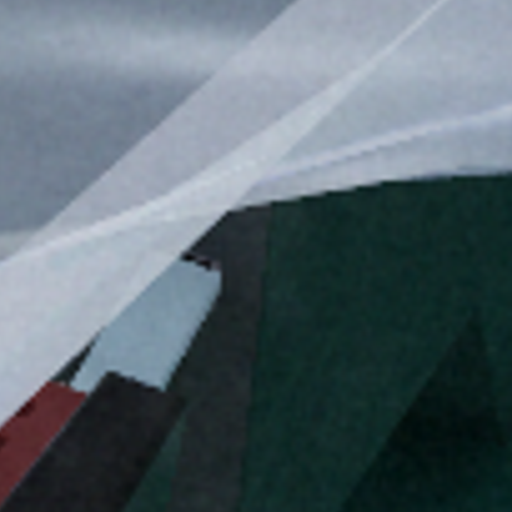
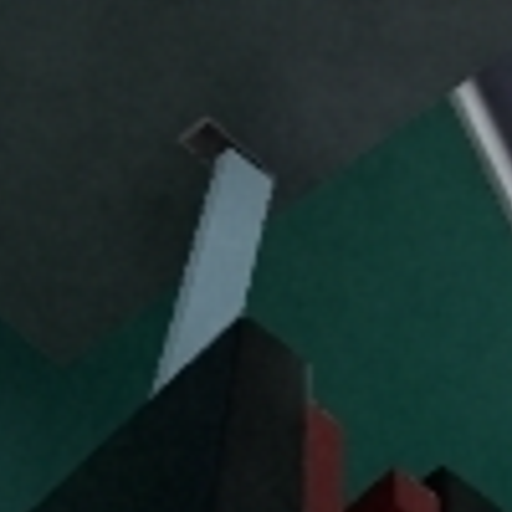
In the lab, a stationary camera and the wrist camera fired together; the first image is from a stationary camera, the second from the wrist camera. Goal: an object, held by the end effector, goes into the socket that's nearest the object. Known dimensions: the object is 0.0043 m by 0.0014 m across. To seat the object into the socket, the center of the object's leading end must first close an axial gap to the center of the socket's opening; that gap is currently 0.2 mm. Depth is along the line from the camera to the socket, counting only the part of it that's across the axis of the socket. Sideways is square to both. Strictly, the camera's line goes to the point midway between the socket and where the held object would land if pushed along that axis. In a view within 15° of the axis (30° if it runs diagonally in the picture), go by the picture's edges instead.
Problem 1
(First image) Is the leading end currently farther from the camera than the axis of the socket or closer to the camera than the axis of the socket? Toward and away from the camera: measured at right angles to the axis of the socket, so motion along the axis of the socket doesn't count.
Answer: closer
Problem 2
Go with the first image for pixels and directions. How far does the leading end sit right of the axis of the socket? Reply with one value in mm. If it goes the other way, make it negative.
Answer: 1.2
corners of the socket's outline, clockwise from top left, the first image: (113, 225), (211, 264), (207, 304), (110, 266)
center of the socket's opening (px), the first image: (160, 265)
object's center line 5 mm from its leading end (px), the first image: (152, 326)
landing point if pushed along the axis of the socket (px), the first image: (186, 267)
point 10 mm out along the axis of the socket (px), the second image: (184, 260)
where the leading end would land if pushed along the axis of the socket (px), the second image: (246, 166)
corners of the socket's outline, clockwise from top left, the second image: (184, 141), (209, 121), (269, 173), (243, 192)
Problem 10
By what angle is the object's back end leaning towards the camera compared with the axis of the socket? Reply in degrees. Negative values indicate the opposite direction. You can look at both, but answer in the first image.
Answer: 3
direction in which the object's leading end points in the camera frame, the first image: [0.37, -0.64, 0.67]
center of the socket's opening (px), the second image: (226, 157)
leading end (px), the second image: (245, 168)
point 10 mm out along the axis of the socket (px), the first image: (80, 377)
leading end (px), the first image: (184, 269)
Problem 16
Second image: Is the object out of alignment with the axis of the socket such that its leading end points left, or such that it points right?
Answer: left
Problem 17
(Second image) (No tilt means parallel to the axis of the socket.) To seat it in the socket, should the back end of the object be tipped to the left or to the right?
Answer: left
